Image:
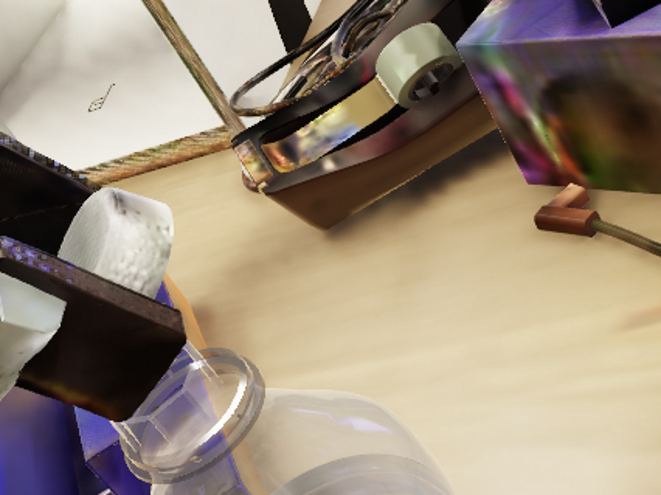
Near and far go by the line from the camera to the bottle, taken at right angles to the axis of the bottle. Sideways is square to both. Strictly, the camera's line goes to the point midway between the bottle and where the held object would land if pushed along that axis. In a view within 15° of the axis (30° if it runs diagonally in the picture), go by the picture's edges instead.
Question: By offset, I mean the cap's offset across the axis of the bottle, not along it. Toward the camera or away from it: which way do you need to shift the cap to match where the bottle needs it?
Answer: Toward
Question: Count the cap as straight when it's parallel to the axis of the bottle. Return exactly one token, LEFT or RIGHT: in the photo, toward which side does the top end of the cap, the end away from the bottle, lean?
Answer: LEFT
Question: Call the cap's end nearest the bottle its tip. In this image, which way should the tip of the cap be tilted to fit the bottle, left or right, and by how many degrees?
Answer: Left, 29 degrees
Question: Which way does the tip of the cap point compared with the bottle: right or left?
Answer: Right
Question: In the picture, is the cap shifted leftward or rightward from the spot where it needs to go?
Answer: It's shifted rightward.
